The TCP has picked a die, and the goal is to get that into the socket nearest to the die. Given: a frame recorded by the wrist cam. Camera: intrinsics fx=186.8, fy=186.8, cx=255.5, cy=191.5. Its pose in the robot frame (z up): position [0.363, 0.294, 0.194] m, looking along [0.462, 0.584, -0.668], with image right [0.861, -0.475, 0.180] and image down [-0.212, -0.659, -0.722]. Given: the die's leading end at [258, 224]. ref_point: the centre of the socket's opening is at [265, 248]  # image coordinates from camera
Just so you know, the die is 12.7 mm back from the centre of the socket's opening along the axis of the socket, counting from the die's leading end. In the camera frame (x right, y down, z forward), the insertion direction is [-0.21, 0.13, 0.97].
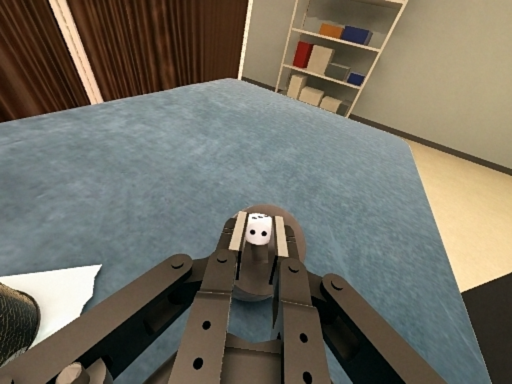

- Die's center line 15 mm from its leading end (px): [258, 232]
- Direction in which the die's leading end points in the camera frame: [0.04, -0.16, 0.99]
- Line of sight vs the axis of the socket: 18 deg
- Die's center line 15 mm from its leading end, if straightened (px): [264, 225]
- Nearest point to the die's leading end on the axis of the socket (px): [269, 251]
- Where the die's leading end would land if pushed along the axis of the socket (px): [255, 223]
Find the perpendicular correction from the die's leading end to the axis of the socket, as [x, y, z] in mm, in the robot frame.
[2.4, -17.1, -12.0]
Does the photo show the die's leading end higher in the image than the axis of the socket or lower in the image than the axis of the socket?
Higher
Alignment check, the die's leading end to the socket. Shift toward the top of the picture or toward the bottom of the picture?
Down
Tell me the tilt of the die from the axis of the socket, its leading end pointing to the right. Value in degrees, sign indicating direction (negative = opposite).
14
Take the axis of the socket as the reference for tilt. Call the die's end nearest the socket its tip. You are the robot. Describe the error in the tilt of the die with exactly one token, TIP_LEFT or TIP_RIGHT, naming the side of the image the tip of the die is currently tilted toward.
TIP_RIGHT
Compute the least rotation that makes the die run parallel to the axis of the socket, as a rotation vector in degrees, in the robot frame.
[-12, 16, 8]
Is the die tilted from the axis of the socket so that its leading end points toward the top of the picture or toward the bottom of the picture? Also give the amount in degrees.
Up, 17 deg
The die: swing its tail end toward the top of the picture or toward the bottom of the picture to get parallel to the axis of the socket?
Up
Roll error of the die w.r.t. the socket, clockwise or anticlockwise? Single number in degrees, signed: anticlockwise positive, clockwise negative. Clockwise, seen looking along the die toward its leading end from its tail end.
-11
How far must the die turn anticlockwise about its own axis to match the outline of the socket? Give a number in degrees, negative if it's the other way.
11
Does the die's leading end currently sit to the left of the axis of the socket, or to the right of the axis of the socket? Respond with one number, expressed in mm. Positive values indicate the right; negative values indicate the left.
-8.2
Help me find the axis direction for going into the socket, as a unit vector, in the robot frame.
[0.24, 0.58, -0.78]
